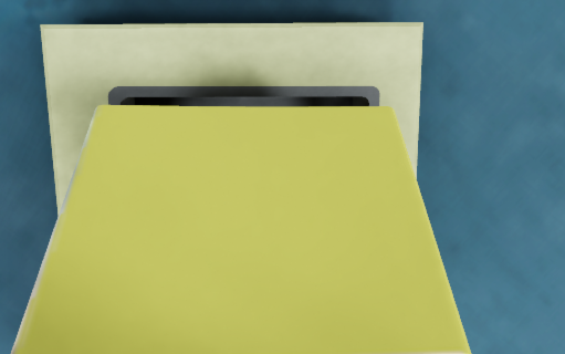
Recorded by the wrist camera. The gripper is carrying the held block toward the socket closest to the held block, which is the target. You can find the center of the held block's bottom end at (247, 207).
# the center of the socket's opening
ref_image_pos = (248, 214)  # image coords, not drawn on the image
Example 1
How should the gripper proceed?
Swing the held block's rear end 2° right and 28° to the near side, pivoting on its leading end. Shift the held block 7.7 mm to the far side. Then guide it straight in.
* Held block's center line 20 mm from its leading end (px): (247, 263)
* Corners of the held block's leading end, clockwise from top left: (94, 102), (393, 100), (361, 286), (133, 291)
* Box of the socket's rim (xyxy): [119, 94, 369, 327]
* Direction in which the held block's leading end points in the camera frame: [-0.05, -0.66, 0.75]
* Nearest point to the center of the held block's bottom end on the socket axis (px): (249, 234)
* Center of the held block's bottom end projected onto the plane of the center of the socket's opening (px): (246, 190)
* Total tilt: 28°
